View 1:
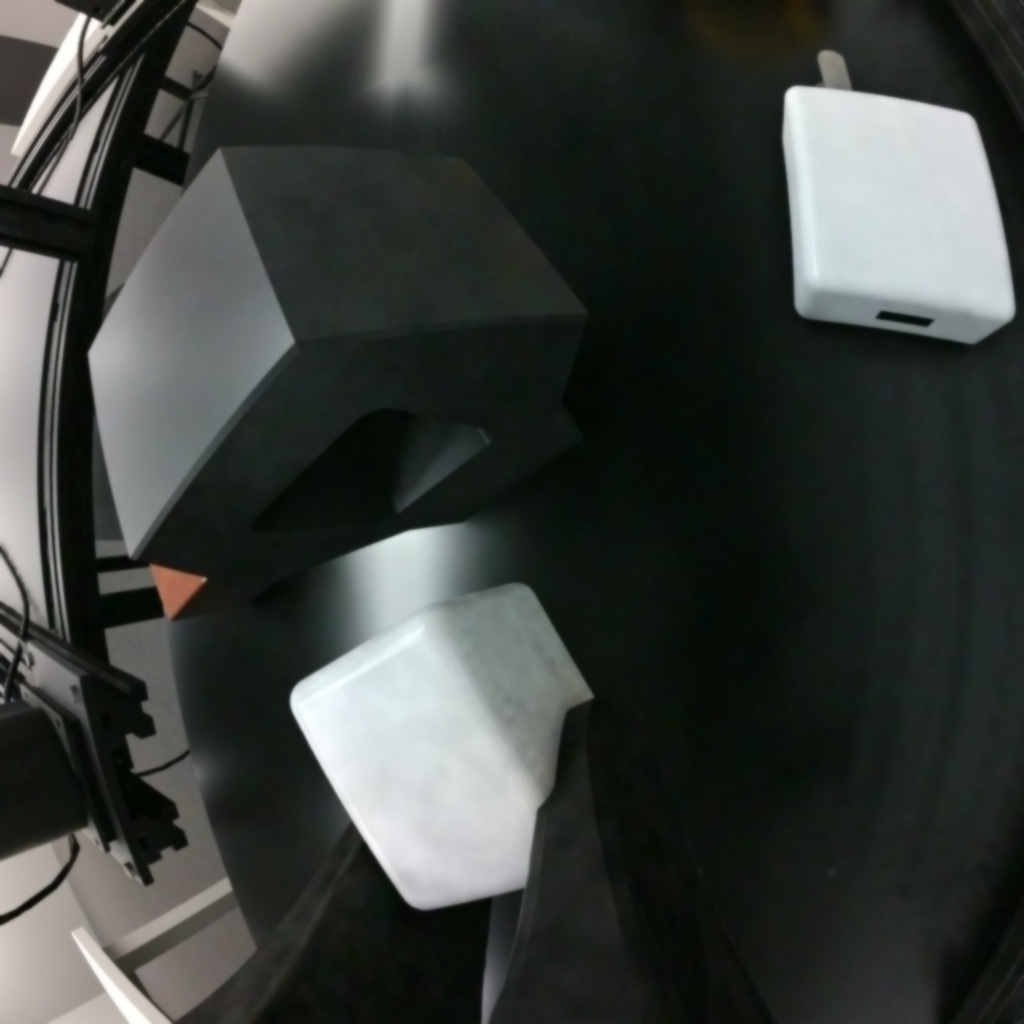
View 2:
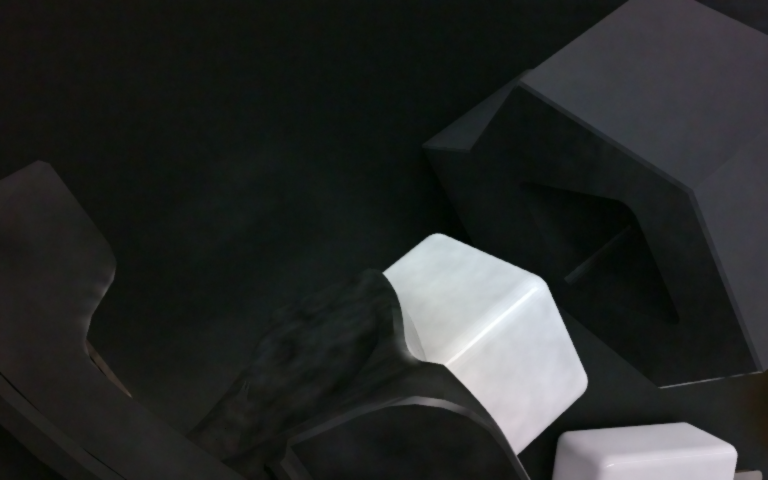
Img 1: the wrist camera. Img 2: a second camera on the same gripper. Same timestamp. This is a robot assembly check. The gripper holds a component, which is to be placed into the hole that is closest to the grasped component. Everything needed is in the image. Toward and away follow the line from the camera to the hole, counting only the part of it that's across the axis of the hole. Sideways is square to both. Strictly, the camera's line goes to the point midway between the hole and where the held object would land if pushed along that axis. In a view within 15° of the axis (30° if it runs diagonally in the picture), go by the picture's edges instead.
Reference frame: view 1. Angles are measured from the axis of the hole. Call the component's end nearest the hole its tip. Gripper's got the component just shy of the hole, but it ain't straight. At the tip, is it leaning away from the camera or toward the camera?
Away

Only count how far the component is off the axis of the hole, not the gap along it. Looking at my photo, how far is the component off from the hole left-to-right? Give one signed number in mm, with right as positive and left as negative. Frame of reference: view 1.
-6.0 mm
